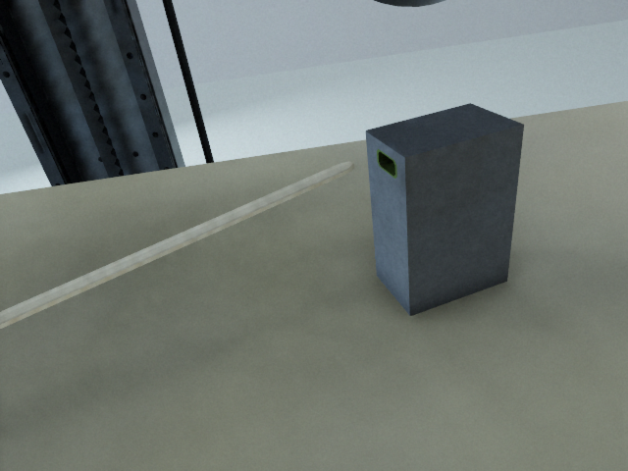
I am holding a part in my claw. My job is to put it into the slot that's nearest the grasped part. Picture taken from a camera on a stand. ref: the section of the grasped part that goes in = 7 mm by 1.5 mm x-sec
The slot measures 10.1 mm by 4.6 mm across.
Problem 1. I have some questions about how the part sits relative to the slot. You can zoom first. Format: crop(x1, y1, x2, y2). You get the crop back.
crop(240, 60, 430, 250)
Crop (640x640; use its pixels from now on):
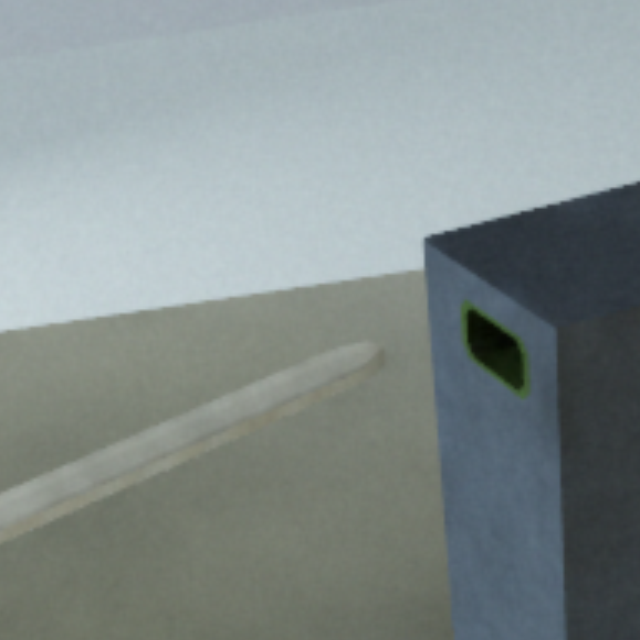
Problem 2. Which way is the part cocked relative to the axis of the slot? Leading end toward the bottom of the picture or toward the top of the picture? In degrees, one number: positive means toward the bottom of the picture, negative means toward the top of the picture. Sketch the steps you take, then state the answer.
Leading end at [377, 352]
20 mm back along its center line: [156, 449]
If it were straight, that would be at [139, 417]
The difference has a component of 35.4 px toward the bottom of the picture
At about 13.07 px/mm, that's 35.4 / 13.07 = 2.7 mm
Its back end leans asin(2.7 / 20) = 8° that way, so its leading end points toward the top of the picture
=> -8
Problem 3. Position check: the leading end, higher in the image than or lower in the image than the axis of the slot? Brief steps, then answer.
Leading end at [377, 352], slot at [494, 348]
Gap along the axis ≈ 10.8 mm
Pushed straight in, it lands at [498, 319]
Its miss has a component of 27.4 px toward the top of the picture
Scale that way ≈ 12.21 px/mm
Offset = 27.4 / 12.21 = 2.2 mm
=> Higher
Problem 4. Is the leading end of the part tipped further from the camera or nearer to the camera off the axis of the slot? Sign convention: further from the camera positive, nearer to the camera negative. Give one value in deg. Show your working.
If it were straight, the part would be seen about 71° from end-on
It's seen about 66° from end-on
Its back end leans 71 - 66 = 5° nearer to the camera, so its leading end points further from the camera
=> +5
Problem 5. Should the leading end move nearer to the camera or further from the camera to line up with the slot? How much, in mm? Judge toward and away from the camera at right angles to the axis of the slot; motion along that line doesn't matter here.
2.4 mm further
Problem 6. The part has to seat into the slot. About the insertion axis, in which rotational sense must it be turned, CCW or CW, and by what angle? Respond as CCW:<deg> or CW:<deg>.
CW:8
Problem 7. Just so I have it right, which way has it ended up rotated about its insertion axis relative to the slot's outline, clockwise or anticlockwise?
Anticlockwise
